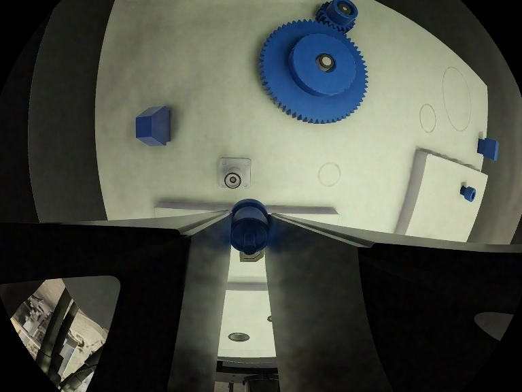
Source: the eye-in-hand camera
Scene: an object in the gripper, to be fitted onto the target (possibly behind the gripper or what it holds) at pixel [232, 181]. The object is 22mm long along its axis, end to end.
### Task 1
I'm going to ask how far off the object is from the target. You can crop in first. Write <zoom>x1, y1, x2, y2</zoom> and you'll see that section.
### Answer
<zoom>210, 160, 320, 270</zoom>
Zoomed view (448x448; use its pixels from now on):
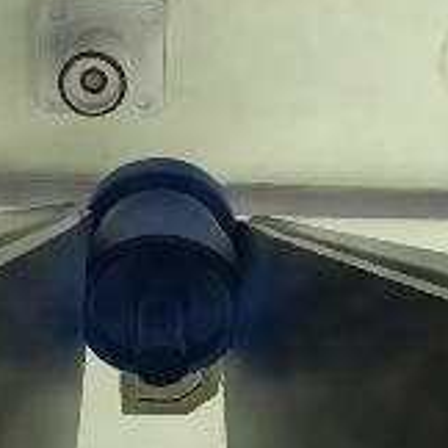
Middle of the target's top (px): [92, 85]
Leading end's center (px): [158, 227]
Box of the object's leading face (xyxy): [81, 155, 235, 292]
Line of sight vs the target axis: 16.5°
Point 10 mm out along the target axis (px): [84, 110]
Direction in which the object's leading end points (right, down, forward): [-0.06, -0.35, 0.94]
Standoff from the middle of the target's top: 24.2 mm
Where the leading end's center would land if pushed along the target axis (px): [158, 141]
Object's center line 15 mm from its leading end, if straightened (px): [159, 311]

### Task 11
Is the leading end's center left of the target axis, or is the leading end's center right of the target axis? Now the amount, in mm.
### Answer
9.0 mm right

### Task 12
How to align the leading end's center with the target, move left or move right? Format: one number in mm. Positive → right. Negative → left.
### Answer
-9.0

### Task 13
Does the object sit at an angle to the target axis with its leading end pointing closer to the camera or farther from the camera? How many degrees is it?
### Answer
0.1° closer

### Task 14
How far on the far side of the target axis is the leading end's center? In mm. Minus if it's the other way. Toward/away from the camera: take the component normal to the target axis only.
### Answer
6.0

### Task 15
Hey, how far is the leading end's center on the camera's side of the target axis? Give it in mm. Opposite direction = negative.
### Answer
-6.0
